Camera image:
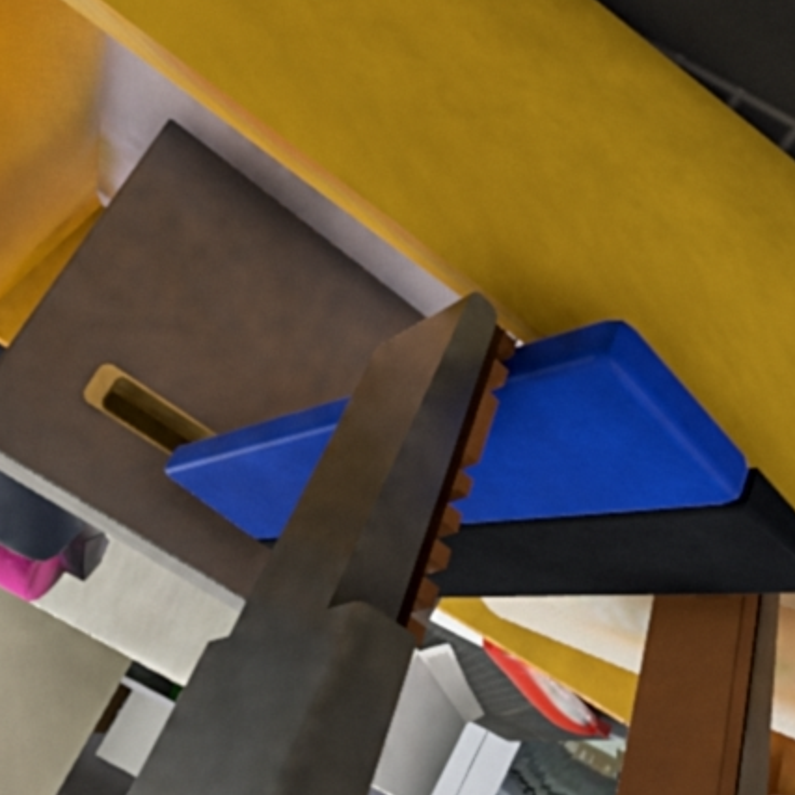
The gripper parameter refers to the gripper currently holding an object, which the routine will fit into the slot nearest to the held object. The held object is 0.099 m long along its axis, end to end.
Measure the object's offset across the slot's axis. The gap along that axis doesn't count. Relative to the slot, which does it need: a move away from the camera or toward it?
toward
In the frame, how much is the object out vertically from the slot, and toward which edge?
15.1 mm, toward the bottom edge
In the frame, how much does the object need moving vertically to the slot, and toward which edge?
15.1 mm, toward the top edge
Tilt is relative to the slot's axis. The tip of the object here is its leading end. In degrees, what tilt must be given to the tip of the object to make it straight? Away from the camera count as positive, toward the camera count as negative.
+14°
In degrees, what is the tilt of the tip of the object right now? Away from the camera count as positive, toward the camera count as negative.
-14°
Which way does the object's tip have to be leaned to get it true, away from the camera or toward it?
Away
